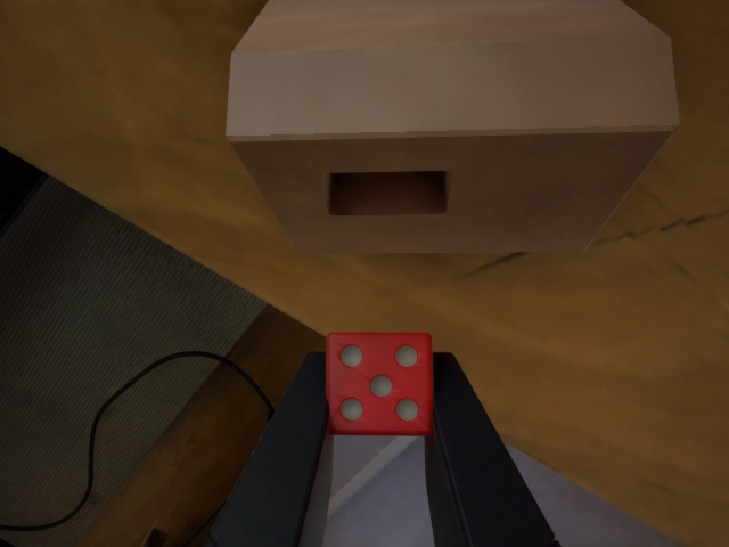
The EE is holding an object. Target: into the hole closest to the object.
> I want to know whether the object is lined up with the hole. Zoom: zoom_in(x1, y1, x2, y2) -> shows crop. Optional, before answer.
zoom_in(150, 80, 580, 510)
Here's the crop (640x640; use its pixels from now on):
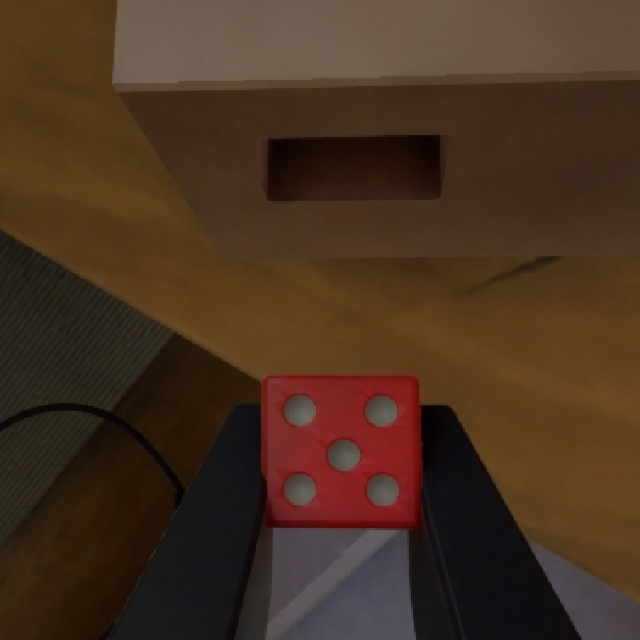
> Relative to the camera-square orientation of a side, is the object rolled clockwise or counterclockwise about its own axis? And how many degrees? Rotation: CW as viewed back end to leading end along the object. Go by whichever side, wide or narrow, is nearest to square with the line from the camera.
counterclockwise, 3°
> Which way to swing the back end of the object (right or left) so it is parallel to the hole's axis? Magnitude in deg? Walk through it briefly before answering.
Leading end at (341, 383)
10 mm back along its center line: (341, 480)
If it were straight, that would be at (340, 480)
The difference has a component of 0.2 px right
At about 9.85 px/mm, that's 0.2 / 9.85 = 0.0 mm
Its back end leans asin(0.0 / 10) = 0° that way
=> 0°
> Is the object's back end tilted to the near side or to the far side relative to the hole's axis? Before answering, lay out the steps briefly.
If it were straight, the object would be seen about 81° from end-on
It's seen about 83° from end-on
Its back end leans 83 - 81 = 2° to the far side, so its leading end points to the near side
=> far side
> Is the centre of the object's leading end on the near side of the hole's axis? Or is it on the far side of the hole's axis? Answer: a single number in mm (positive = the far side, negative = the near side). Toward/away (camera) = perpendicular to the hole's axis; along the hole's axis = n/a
10.5
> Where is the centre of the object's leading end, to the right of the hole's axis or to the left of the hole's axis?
left
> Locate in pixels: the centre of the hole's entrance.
(351, 171)
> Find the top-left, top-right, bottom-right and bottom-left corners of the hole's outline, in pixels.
(242, 139), (450, 134), (445, 199), (268, 202)
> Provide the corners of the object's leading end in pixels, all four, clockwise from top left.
(257, 373), (419, 373), (416, 391), (274, 391)
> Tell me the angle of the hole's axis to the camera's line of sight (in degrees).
69°
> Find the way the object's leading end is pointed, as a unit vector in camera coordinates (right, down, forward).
[0.01, -0.98, 0.22]
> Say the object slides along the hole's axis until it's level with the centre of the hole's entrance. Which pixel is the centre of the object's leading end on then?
(343, 205)
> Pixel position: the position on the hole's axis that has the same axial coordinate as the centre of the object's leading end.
(349, 365)
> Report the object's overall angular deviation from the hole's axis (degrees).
2°
